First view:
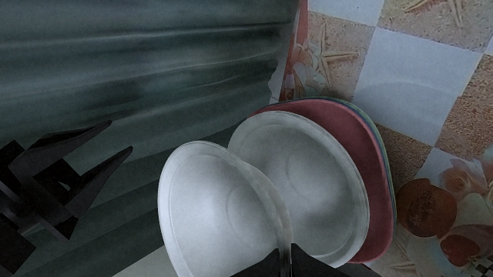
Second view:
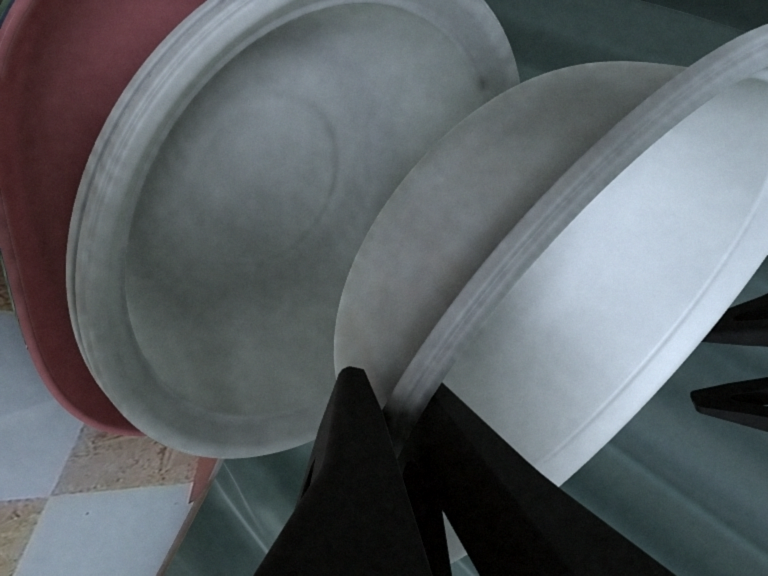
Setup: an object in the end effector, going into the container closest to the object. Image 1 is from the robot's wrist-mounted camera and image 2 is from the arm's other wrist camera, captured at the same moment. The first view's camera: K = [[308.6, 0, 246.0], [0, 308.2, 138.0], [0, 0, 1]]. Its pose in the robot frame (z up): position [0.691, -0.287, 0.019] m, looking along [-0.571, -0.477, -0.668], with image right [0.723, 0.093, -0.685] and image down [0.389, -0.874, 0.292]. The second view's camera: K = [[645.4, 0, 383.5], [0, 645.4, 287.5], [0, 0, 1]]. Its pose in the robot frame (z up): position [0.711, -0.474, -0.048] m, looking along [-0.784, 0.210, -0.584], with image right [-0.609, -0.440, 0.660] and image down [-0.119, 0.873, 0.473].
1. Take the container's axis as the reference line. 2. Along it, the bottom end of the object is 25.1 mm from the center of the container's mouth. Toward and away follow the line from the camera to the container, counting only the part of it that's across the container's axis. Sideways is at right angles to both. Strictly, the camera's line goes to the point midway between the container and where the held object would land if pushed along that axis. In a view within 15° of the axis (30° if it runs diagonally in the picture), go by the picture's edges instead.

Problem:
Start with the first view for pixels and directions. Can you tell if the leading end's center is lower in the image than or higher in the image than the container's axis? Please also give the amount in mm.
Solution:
Lower, 0.5 mm

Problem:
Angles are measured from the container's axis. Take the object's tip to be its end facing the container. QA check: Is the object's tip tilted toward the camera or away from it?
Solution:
The tip is tilted 5° away from the camera.

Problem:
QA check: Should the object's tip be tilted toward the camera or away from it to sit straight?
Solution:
The tip should be tilted 5° toward the camera.

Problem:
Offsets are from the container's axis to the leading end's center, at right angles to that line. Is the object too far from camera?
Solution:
Yes

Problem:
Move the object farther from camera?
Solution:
No

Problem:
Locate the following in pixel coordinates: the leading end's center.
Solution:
(251, 216)

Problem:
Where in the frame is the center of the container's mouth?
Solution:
(282, 194)

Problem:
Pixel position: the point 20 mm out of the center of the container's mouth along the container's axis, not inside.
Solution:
(266, 205)

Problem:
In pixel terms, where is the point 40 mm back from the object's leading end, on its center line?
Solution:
(213, 235)

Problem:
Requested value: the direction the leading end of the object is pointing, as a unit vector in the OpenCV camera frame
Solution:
[0.69, -0.15, 0.71]

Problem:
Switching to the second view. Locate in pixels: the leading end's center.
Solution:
(472, 239)

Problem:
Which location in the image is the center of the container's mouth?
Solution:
(354, 245)

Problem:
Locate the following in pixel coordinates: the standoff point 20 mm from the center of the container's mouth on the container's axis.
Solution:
(406, 281)

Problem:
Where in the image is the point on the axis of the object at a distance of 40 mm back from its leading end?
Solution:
(601, 344)

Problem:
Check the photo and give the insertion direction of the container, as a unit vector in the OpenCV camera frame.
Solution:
[-0.66, -0.47, 0.58]

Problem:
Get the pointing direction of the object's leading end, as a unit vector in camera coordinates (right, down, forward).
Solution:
[-0.61, -0.59, 0.52]

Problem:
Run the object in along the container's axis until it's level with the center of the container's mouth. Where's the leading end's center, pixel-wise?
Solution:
(403, 199)

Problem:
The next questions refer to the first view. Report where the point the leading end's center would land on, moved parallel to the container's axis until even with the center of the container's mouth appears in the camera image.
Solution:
(270, 203)

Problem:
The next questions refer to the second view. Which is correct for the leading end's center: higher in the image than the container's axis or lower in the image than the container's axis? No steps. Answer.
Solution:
Higher
